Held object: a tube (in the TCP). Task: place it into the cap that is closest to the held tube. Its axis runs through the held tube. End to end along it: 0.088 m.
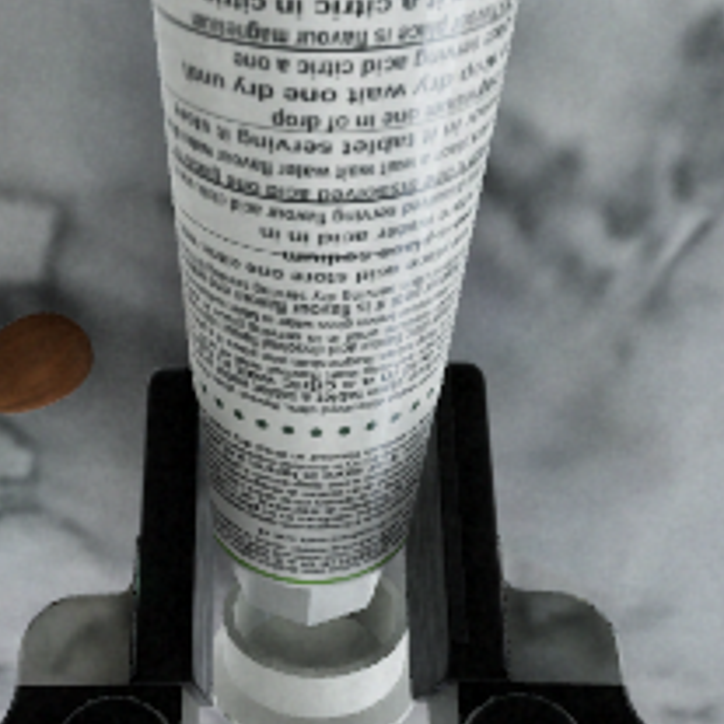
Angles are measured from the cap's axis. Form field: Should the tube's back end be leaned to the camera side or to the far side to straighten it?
The back end should be leaned 13° to the far side.

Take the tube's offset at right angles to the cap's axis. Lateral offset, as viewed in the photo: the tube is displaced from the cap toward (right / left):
Left

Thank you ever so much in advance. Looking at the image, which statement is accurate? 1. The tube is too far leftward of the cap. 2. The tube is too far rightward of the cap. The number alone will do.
1
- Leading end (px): (307, 560)
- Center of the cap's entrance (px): (314, 609)
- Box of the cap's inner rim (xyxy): [234, 559, 395, 669]
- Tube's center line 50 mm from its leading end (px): (321, 258)
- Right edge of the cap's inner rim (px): (396, 612)
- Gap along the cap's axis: 7.7 mm
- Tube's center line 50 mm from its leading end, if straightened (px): (315, 214)
